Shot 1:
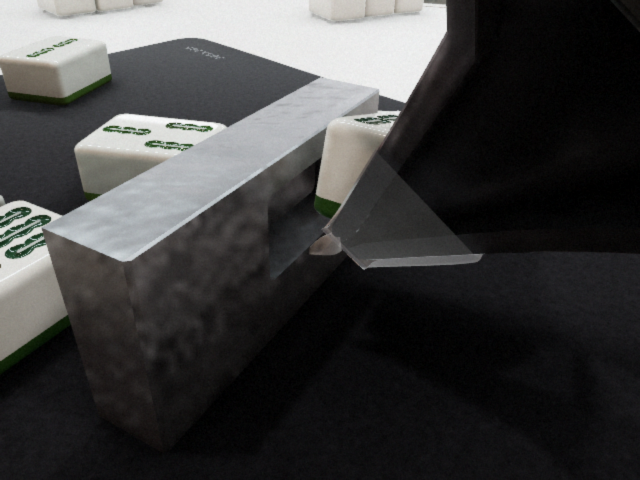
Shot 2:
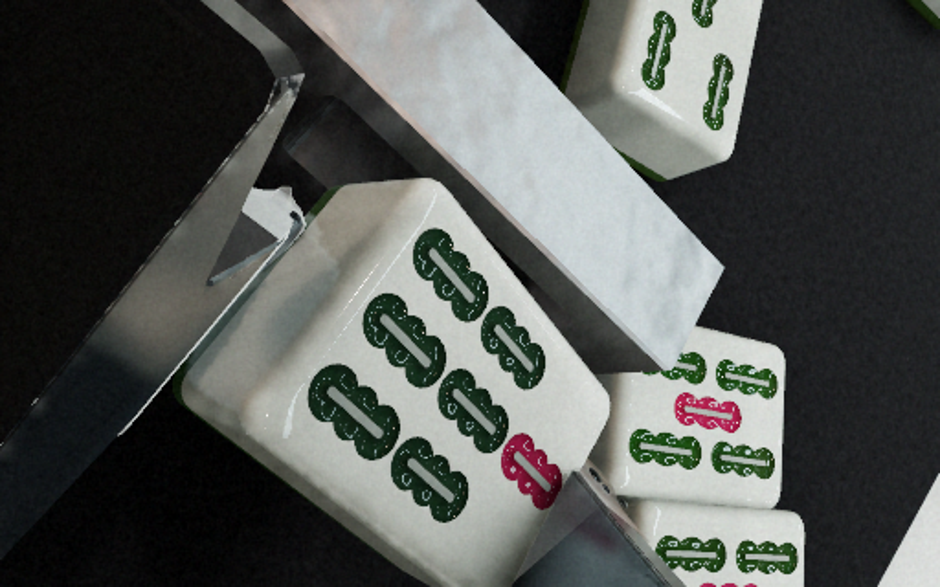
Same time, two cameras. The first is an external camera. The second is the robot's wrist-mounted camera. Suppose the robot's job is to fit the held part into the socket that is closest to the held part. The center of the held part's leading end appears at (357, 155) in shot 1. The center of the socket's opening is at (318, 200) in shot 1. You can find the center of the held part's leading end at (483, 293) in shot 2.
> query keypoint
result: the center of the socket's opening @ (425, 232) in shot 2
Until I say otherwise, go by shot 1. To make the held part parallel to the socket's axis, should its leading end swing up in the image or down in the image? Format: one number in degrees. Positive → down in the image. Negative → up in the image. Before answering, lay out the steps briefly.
Leading end at (357, 155)
10 mm back along its center line: (393, 165)
If it were straight, that would be at (393, 165)
The difference has a component of 0.4 px down in the image
At about 4.14 px/mm, that's 0.4 / 4.14 = 0.1 mm
Its back end leans asin(0.1 / 10) = 1° that way, so its leading end points up in the image
Final answer: 1
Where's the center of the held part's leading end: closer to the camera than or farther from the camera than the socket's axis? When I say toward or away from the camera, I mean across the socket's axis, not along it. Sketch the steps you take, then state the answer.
Shot 1: leading end at (357, 155), socket at (318, 200)
Shot 2: leading end at (483, 293), socket at (425, 232)
Let g be the gap along the axis, d the offset away from shot 1's camera, and s the offset downward in shot 1
s ≈ -13.3 mm
In shot 1 it looks 6.0 mm out along the axis: 0.91 g + 0.42 d + 0.02 s = 6.0
In shot 2 it looks 10.9 mm across the axis (right is positive): 0.72 d - 0.69 s = 10.9
Solving: g = 5.8 mm, d = 2.4 mm
Final answer: Farther
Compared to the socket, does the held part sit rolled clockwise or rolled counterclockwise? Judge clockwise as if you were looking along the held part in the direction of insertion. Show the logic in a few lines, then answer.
Across its leading end, its midline runs from (349, 196) to (365, 112)
Matched to the socket, that would run from (354, 193) to (360, 114)
So it's rolled about 16° clockwise
Final answer: Clockwise
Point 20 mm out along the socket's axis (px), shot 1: (391, 221)
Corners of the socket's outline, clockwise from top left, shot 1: (267, 197), (360, 127), (355, 201), (270, 283)
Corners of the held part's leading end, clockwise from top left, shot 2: (334, 178), (440, 167), (622, 401), (512, 378)
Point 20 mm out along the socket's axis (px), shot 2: (343, 342)
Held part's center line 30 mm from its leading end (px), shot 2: (351, 489)
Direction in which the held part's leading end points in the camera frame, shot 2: [0.52, -0.76, 0.39]
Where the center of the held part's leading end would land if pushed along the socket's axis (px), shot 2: (505, 261)
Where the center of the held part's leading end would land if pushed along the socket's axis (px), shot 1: (336, 150)
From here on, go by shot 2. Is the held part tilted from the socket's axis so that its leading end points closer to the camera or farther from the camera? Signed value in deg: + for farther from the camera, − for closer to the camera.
-1
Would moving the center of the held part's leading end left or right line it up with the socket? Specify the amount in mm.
Left, 11.4 mm
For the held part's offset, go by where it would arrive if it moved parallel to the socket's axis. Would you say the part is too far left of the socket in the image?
No
